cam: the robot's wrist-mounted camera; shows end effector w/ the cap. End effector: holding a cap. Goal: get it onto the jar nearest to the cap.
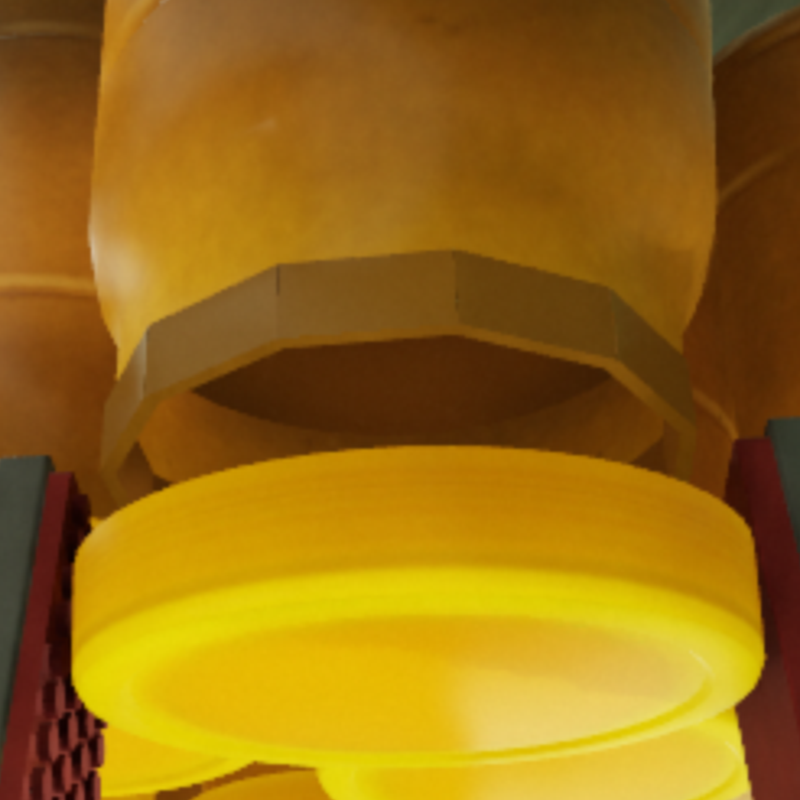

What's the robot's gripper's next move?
Swing the cap's rear end 5.8° towards the camera, pivoting on its leading end. Move the cap 0.7 mm left and 4.1 mm towards the camera. Then slide it straight on.
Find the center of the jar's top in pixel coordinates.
[399, 488]
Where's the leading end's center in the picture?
[410, 579]
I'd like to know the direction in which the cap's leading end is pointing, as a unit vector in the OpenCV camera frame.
[-0.01, -0.91, 0.42]
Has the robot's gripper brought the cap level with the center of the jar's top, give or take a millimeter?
no
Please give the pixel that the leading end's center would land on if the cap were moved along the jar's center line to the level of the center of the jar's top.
[408, 509]
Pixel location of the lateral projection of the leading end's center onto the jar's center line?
[401, 559]
